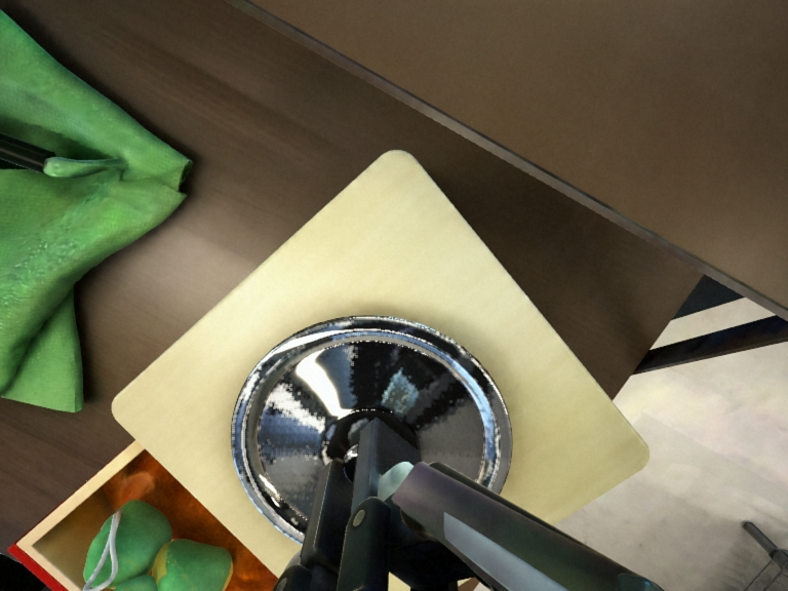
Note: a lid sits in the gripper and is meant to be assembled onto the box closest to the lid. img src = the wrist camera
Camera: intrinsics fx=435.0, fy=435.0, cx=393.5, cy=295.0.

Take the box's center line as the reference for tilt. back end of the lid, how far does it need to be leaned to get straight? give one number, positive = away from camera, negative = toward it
-2.3°

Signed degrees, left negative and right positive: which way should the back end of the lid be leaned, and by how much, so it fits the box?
-2.4°

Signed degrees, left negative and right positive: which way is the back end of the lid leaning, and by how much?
+2.4°
